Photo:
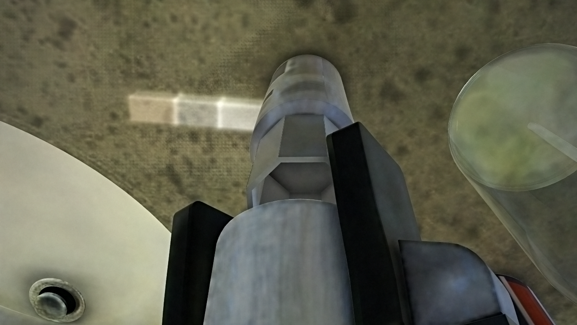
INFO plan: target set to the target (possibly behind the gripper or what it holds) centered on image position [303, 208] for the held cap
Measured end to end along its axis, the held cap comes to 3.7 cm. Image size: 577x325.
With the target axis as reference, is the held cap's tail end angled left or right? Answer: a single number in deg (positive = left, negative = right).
0
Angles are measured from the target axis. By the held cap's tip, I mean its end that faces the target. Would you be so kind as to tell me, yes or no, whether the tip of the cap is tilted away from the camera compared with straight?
No
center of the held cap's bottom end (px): (300, 246)
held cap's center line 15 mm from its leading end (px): (298, 314)
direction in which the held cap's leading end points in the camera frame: [0.05, -0.70, 0.71]
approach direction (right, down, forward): [0.04, -0.41, 0.91]
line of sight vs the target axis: 30°
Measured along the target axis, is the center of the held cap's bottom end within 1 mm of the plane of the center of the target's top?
no
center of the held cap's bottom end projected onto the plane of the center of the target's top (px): (301, 209)
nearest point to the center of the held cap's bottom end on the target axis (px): (302, 246)
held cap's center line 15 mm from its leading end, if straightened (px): (299, 295)
